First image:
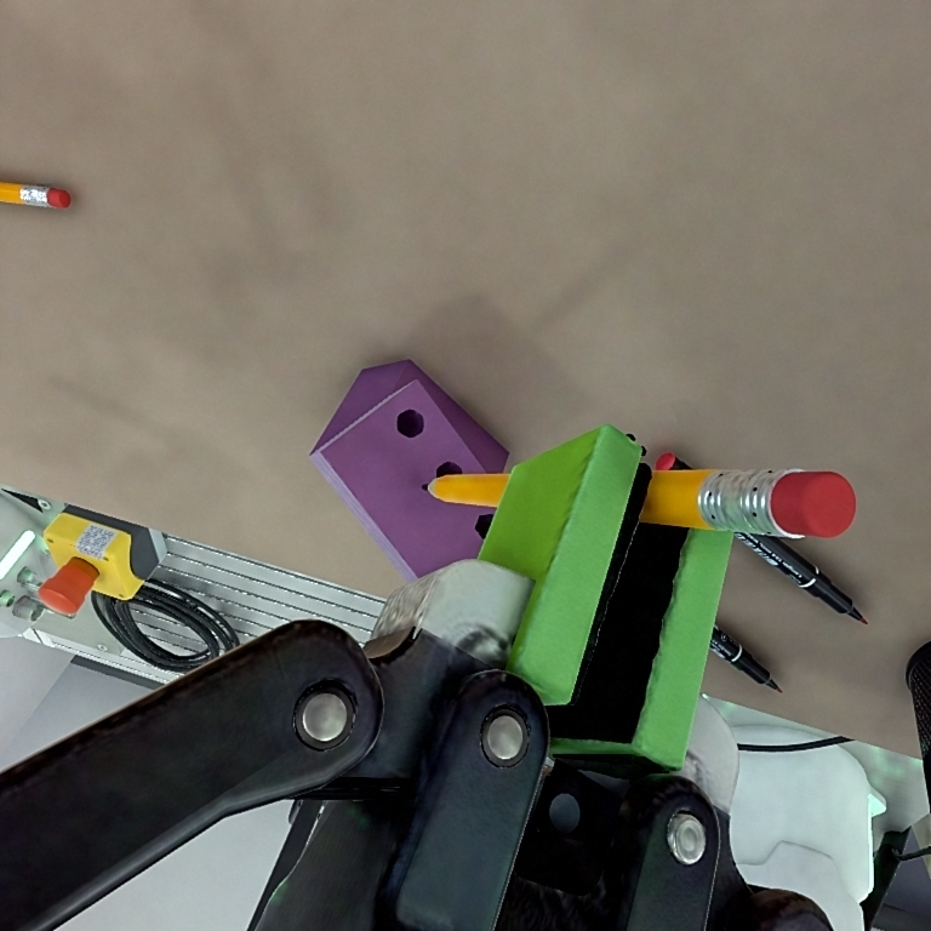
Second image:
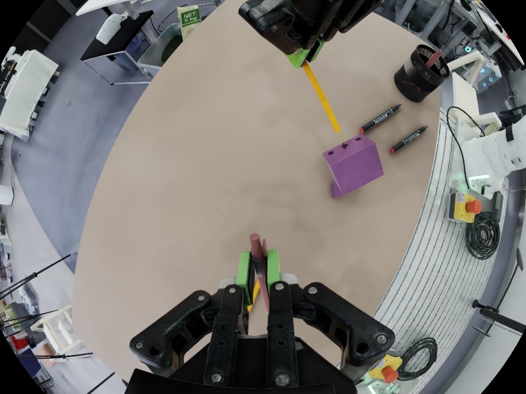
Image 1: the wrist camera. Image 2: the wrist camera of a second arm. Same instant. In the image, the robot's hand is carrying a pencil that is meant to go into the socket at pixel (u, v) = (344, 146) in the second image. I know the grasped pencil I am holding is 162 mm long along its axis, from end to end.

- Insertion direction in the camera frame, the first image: [-0.28, 0.02, 0.96]
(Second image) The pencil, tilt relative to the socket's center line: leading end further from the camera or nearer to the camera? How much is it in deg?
Nearer, 1 degree
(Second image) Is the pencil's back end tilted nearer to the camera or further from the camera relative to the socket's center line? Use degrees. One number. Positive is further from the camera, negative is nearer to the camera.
1
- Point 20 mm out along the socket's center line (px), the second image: (338, 132)
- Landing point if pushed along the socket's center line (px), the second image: (345, 149)
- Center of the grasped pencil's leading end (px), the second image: (345, 149)
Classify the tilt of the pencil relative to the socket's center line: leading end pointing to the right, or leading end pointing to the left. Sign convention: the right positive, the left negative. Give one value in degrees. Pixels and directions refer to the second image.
-1
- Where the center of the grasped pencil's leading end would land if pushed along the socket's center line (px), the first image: (423, 487)
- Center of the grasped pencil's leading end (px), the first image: (423, 487)
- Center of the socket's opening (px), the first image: (449, 475)
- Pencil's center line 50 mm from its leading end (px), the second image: (329, 113)
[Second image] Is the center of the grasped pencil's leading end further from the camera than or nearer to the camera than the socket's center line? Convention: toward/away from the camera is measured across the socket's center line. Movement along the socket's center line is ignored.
Nearer
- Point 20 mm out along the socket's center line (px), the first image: (467, 475)
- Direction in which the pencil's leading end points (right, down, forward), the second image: [0.51, 0.73, 0.46]
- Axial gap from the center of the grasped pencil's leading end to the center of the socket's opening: 0 mm
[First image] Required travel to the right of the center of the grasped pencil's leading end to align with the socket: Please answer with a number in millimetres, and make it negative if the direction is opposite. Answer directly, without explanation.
8
